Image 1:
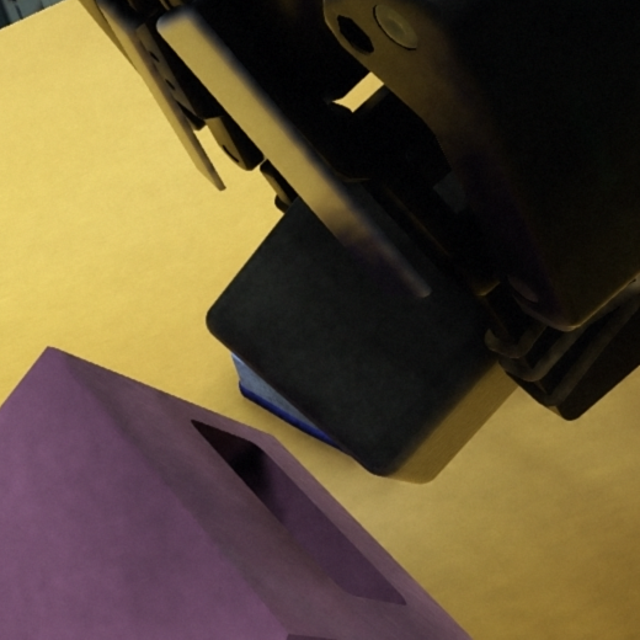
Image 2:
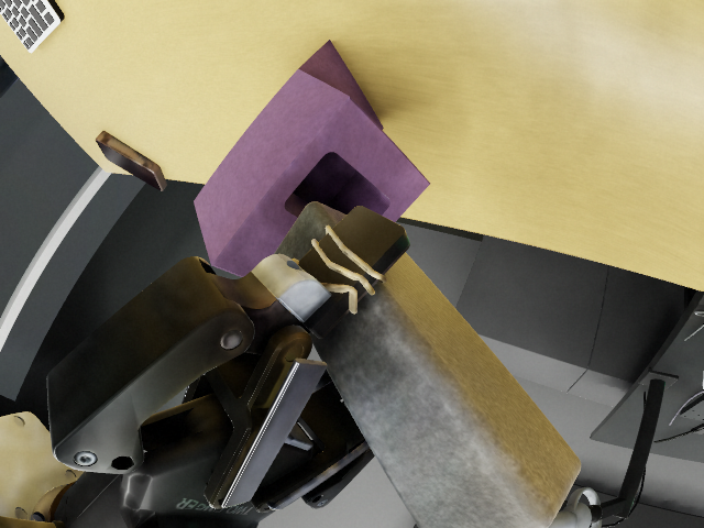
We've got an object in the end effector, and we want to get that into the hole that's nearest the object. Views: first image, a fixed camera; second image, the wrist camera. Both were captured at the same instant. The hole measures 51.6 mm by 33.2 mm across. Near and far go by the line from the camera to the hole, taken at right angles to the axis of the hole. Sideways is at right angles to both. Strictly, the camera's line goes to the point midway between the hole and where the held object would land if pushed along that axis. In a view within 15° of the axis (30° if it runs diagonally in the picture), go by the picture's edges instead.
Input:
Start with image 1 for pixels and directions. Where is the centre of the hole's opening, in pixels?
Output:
(294, 508)
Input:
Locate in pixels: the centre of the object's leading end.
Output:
(305, 406)
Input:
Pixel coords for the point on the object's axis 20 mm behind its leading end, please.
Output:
(368, 331)
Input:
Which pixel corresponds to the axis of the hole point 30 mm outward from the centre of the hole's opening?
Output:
(388, 405)
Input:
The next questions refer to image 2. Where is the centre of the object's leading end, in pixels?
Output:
(332, 244)
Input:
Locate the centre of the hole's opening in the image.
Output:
(341, 204)
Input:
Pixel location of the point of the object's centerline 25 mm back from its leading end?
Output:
(359, 283)
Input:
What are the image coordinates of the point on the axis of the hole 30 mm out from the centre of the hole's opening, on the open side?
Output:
(374, 240)
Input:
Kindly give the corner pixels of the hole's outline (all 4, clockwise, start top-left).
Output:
(330, 148), (393, 202), (351, 249), (280, 207)
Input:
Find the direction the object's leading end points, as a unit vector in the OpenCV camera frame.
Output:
[-0.45, -0.62, 0.64]
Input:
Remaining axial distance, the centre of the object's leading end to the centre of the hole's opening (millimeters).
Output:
20.0 mm
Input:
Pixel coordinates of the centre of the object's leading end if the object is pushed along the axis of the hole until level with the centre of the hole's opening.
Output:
(313, 219)
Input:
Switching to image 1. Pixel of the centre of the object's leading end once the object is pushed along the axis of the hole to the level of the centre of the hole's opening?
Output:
(243, 476)
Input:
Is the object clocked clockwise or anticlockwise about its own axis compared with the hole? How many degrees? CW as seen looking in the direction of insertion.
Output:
8 deg anticlockwise
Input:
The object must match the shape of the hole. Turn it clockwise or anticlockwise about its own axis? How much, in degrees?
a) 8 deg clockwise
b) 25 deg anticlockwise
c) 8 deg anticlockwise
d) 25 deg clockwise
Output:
a
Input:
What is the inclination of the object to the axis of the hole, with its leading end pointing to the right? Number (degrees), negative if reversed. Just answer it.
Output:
+1
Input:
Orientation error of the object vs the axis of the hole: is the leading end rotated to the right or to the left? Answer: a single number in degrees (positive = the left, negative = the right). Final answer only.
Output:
-1
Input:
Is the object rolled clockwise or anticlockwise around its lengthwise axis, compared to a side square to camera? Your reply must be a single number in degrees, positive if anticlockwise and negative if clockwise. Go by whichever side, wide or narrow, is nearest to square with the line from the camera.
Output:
-20
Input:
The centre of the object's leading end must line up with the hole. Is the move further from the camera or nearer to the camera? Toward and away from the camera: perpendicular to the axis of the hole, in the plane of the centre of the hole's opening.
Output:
further
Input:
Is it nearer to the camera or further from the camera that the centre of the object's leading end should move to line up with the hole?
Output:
further
